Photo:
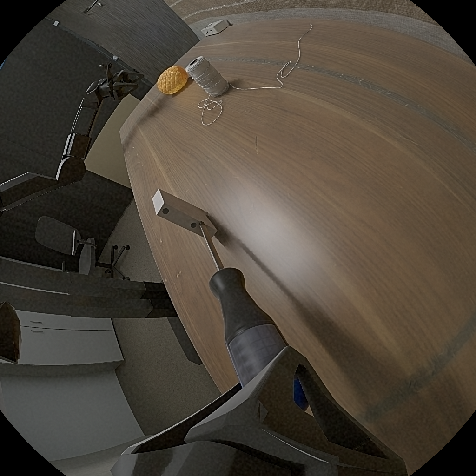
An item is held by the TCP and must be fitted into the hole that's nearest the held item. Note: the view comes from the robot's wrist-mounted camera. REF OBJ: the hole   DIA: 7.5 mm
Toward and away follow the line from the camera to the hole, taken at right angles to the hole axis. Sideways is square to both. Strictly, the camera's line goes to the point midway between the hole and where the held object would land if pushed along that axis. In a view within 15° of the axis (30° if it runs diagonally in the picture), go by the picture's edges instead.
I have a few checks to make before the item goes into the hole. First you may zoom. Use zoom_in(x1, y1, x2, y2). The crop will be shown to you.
zoom_in(150, 150, 250, 250)
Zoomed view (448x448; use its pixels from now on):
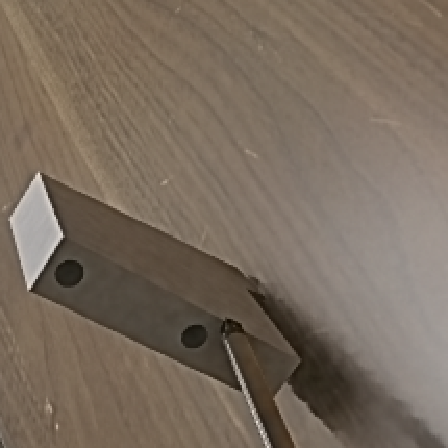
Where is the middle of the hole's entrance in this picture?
(194, 336)
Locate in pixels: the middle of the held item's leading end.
(226, 319)
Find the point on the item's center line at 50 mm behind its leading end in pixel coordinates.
(265, 415)
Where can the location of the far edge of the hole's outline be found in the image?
(200, 346)
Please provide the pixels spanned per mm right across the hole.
3.7
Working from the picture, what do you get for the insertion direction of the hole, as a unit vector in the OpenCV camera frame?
[-0.45, -0.51, 0.73]
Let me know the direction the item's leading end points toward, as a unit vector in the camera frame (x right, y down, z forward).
[-0.33, -0.50, 0.80]
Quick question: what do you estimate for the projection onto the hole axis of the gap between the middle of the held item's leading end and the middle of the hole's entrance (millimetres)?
0.4 mm
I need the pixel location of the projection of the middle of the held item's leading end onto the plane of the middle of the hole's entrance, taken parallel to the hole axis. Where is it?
(226, 319)
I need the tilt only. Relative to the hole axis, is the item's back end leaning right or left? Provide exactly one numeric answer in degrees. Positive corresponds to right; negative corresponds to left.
-5.9
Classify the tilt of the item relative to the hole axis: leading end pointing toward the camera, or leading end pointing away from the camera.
Away
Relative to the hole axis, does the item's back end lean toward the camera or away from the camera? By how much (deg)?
Toward, 6.0°
